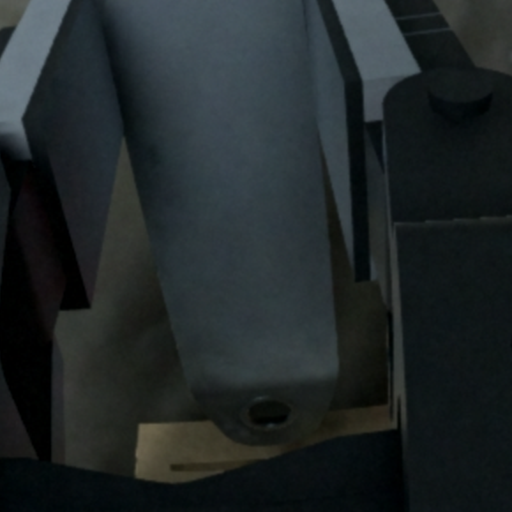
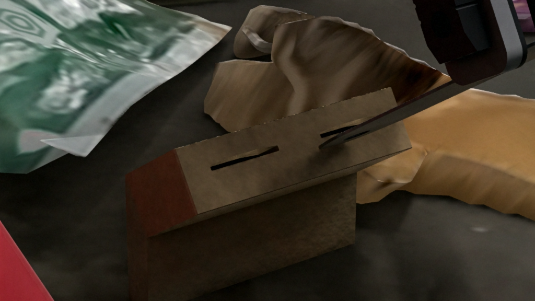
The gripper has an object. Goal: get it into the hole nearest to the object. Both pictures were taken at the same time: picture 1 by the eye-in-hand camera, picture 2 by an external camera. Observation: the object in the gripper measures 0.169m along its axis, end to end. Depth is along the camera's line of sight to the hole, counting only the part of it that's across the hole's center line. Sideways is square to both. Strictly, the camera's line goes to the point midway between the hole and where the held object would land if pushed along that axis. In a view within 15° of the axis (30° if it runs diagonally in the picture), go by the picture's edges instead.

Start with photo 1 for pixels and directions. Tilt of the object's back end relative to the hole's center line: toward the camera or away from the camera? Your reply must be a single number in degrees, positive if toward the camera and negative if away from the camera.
0

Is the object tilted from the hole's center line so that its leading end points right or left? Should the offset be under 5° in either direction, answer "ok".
ok

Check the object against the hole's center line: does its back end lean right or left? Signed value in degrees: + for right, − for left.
-3

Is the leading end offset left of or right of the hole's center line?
Right

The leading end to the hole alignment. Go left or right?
Left

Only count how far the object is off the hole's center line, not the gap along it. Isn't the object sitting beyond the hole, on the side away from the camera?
Yes

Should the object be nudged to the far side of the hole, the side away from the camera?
No

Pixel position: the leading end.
(274, 443)

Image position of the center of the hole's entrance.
(229, 465)

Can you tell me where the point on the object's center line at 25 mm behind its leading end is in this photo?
(260, 364)

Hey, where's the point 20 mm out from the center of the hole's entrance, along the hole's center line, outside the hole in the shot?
(220, 403)

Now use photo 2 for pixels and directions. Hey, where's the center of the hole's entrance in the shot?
(351, 125)

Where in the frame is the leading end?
(333, 144)

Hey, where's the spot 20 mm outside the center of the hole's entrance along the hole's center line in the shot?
(390, 106)

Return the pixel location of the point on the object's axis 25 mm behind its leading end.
(385, 120)

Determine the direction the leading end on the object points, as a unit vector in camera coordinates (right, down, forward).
[-0.53, 0.26, 0.81]

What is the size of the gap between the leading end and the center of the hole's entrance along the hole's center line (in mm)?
0.8

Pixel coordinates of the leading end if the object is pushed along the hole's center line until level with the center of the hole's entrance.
(332, 145)

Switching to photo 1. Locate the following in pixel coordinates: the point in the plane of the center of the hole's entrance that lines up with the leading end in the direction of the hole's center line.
(274, 446)

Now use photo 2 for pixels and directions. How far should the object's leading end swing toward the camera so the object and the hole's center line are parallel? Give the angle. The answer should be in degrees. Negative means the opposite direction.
-3

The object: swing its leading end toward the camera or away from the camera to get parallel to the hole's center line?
Away
